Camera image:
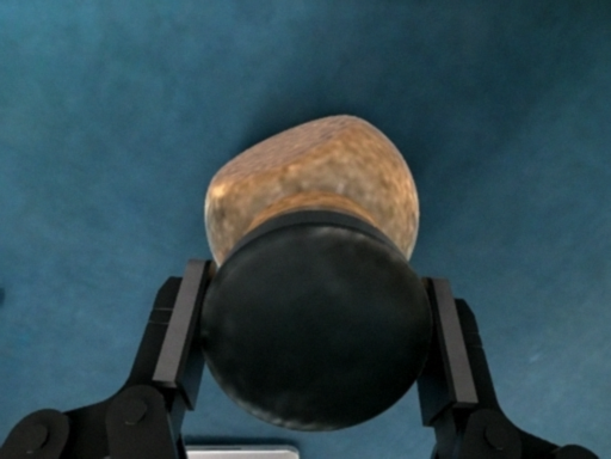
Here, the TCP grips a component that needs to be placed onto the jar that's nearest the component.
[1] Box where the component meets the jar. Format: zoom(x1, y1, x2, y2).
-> zoom(170, 129, 500, 459)
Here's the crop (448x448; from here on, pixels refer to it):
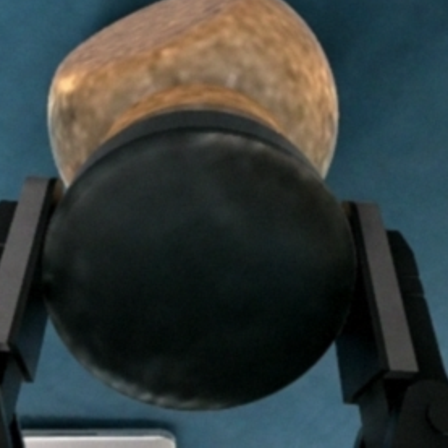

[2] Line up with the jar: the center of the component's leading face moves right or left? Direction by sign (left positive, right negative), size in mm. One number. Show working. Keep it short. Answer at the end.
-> Leading end at [196, 245], jar at [198, 206]
Gap along the axis ≈ 9.1 mm
Pushed straight on, it lands at [195, 223]
Its miss has a component of 3.8 px left
Scale that way ≈ 4.08 px/mm
Offset = 3.8 / 4.08 = 0.9 mm
Final answer: -0.9

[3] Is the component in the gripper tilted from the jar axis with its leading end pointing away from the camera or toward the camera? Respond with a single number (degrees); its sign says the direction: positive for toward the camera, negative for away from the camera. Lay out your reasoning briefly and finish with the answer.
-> Leading end at [196, 245]
10 mm back along its center line: [198, 267]
If it were straight, that would be at [198, 274]
The difference has a component of 6.3 px toward the camera
At about 3.72 px/mm, that's 6.3 / 3.72 = 1.7 mm
Its rear end leans asin(1.7 / 10) = 10° that way, so its leading end points away from the camera
Final answer: -10

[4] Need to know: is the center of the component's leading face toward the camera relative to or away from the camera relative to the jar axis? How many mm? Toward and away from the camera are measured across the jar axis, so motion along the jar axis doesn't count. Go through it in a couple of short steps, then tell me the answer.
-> Leading end at [196, 245], jar at [198, 206]
Gap along the axis ≈ 9.1 mm
Pushed straight on, it lands at [195, 223]
Its miss has a component of 16.9 px away from the camera
Scale that way ≈ 3.44 px/mm
Offset = 16.9 / 3.44 = 4.9 mm
Final answer: away, 4.9 mm
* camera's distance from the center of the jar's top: 13.1 cm
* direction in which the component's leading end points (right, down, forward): [0.00, -0.27, 0.96]
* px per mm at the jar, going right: 4.1
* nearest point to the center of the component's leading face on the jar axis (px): [199, 228]
